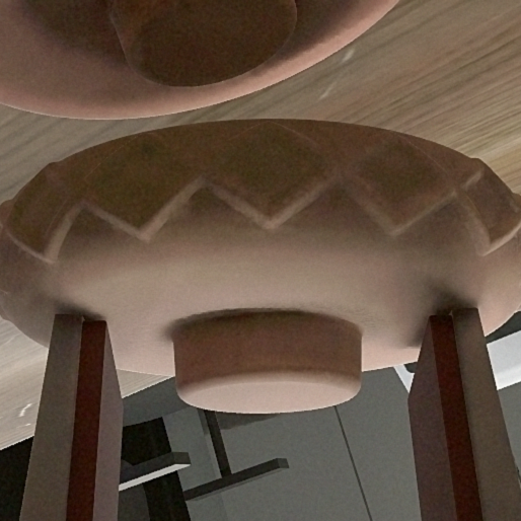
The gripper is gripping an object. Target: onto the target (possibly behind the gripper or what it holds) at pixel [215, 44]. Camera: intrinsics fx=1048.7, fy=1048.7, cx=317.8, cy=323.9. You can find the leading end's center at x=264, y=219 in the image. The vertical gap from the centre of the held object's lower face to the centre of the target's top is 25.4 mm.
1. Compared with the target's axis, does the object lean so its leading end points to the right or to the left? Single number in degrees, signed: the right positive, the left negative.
+15

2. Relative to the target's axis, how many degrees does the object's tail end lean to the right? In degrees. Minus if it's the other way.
-15

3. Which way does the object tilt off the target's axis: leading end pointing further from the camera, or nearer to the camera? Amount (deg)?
Further, 2°

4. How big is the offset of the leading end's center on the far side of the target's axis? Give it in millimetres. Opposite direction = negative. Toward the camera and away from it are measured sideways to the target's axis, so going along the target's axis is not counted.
+6.9
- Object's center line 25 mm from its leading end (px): x=269, y=388
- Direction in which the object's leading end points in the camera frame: [-0.04, -0.97, 0.26]
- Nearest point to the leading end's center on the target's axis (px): x=265, y=202
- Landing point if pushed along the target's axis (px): x=217, y=68
